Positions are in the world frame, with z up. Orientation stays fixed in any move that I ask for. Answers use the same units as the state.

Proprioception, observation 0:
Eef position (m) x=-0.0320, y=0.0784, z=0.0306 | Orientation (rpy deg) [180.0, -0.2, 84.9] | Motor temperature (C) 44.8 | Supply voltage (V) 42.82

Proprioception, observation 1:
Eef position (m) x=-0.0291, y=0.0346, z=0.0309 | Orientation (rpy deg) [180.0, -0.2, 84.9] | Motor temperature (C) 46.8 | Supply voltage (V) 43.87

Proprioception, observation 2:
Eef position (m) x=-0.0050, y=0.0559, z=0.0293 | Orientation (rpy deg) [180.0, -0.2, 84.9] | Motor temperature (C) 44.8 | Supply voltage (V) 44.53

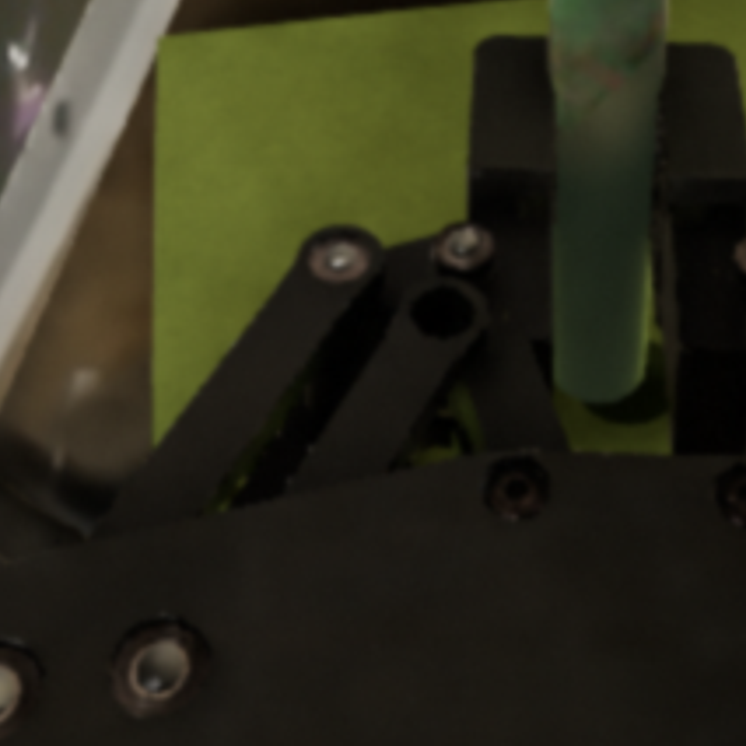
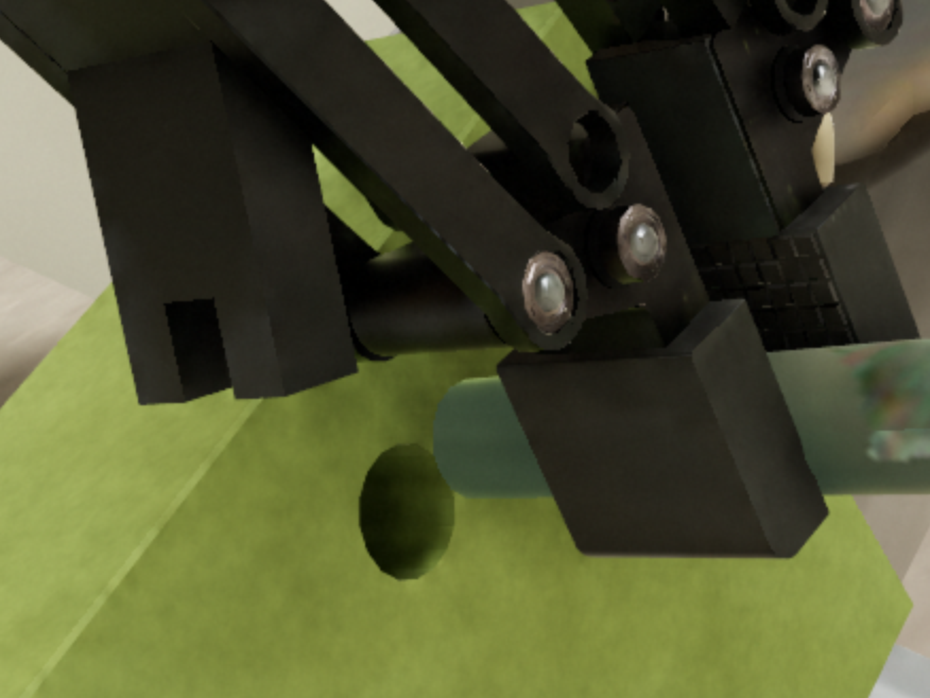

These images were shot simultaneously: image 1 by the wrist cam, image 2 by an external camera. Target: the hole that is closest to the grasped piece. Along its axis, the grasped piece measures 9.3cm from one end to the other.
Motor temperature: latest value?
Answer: 44.8 C
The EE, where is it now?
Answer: x=-0.0050, y=0.0559, z=0.0293
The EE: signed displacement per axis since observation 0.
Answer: x=0.0270, y=-0.0225, z=-0.0013
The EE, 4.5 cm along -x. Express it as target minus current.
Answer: x=-0.0450, y=0.0000, z=0.0000
